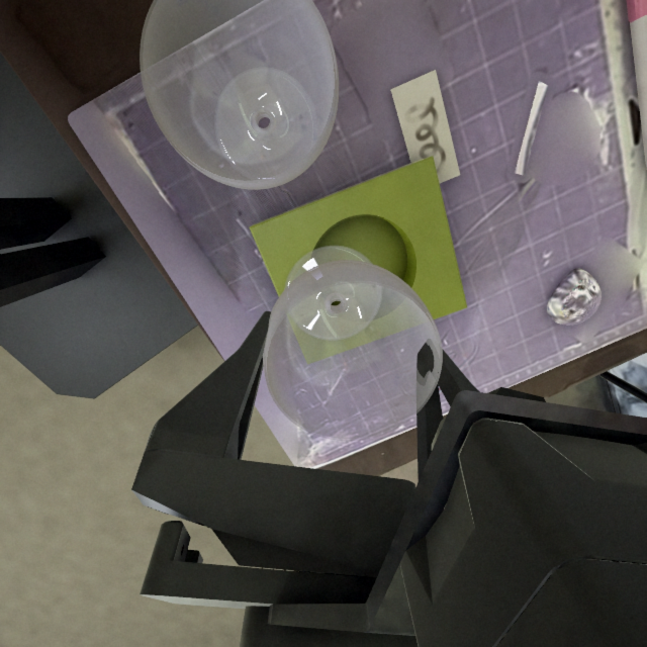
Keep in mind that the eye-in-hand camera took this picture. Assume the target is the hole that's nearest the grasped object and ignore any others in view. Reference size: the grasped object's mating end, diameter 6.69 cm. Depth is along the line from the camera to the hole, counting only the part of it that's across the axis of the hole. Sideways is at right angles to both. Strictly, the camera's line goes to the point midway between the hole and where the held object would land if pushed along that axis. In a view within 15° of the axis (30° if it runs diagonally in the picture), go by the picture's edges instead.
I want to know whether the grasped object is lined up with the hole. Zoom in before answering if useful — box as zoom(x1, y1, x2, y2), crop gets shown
zoom(170, 130, 480, 440)
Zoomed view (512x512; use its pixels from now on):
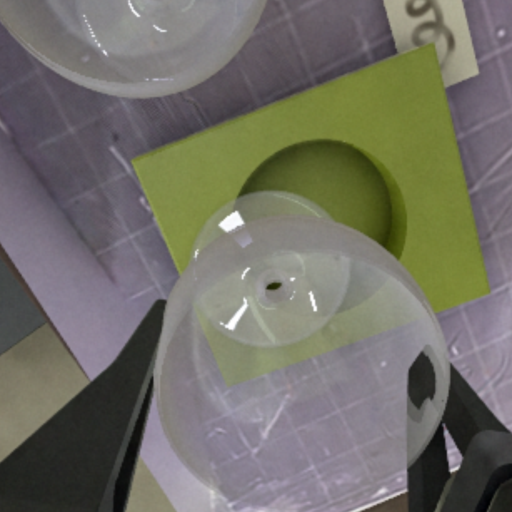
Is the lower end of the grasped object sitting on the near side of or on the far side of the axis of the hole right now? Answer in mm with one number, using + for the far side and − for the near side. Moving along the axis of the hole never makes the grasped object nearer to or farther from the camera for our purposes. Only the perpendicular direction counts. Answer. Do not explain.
5.0
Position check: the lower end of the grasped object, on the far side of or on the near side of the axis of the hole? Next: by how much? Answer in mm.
Far side, 5.0 mm
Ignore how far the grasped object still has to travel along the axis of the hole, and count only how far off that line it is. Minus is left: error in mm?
-25.1 mm
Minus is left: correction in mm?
25.1 mm
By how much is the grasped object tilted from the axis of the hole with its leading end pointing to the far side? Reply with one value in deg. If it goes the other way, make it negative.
-1
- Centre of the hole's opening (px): [319, 232]
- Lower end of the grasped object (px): [269, 272]
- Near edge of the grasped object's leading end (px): [231, 200]
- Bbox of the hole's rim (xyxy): [230, 139, 406, 316]
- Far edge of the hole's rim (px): [355, 306]
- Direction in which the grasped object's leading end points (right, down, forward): [-0.06, -0.36, 0.93]
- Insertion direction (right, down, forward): [-0.06, -0.34, 0.94]
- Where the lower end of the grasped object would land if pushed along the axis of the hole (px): [269, 271]
